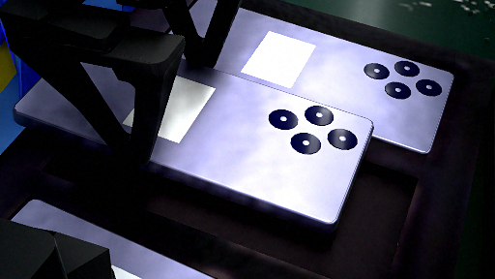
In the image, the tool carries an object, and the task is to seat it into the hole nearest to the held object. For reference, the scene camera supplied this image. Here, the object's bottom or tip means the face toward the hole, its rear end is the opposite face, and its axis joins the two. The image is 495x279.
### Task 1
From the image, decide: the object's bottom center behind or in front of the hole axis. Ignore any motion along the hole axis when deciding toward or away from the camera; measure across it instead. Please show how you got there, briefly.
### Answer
Bottom at [197, 128], hole at [235, 175]
Gap along the axis ≈ 5.2 mm
Pushed straight in, it lands at [196, 135]
Its miss has a component of 35.3 px away from the viewer
Scale that way ≈ 1.45 px/mm
Offset = 35.3 / 1.45 = 24.3 mm
Answer: behind
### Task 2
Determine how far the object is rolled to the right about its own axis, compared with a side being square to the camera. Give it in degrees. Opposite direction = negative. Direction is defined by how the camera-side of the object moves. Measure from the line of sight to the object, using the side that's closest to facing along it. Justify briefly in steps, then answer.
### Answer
Across its bottom, its midline runs from [52, 78] to [354, 181]
Square to the camera, that would run from [30, 114] to [358, 141]
So it's rolled about 20° to the left
Answer: -20
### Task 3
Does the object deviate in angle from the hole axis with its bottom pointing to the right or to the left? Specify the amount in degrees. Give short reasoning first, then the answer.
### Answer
Bottom at [197, 128]
10 mm back along its center line: [198, 112]
If it were straight, that would be at [198, 112]
The difference has a component of 0.2 px to the right
At about 2.1 px/mm, that's 0.2 / 2.1 = 0.1 mm
Its rear end leans asin(0.1 / 10) = 1° that way, so its bottom points to the left
Answer: 1 degree left
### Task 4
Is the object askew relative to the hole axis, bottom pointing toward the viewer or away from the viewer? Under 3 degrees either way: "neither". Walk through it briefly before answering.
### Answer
Bottom at [197, 128]
10 mm back along its center line: [198, 112]
If it were straight, that would be at [198, 112]
The difference has a component of 0.1 px toward the viewer
At about 1.38 px/mm, that's 0.1 / 1.38 = 0.1 mm
Its rear end leans asin(0.1 / 10) = 1° that way, so its bottom points away from the viewer
Answer: neither
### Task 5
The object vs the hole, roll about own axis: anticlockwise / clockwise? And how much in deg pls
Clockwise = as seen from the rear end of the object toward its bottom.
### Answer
1 degree anticlockwise
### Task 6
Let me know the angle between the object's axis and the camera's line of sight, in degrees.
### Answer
47
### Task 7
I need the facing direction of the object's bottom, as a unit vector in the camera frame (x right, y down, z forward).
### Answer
[-0.11, 0.72, 0.68]
